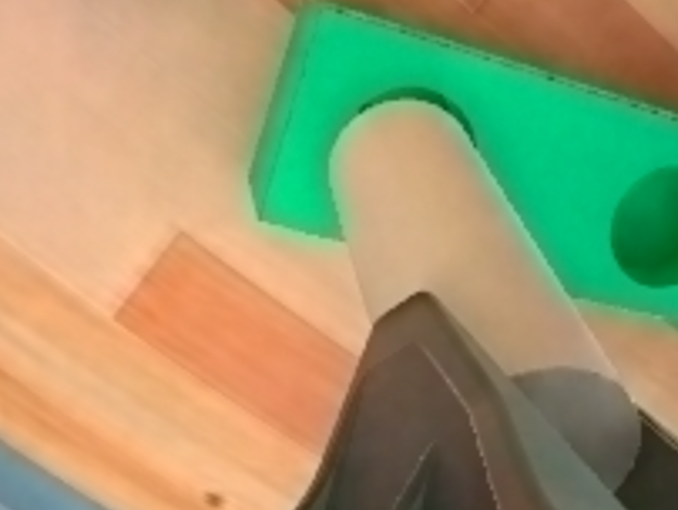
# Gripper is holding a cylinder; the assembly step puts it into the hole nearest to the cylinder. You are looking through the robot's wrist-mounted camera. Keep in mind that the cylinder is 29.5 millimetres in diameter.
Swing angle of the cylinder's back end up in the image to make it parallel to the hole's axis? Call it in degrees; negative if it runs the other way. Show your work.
Leading end at [401, 167]
50 mm back along its center line: [459, 297]
If it were straight, that would be at [466, 238]
The difference has a component of 60.1 px down in the image
At about 5.98 px/mm, that's 60.1 / 5.98 = 10.1 mm
Its back end leans asin(10.1 / 50) = 12° that way, so its leading end points up in the image
=> 12

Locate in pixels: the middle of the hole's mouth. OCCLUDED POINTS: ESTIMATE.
[408, 156]

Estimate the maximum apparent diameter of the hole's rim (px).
141

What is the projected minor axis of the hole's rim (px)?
134

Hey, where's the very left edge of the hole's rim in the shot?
[338, 160]

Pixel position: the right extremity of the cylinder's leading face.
[471, 163]

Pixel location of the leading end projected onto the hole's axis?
[420, 168]
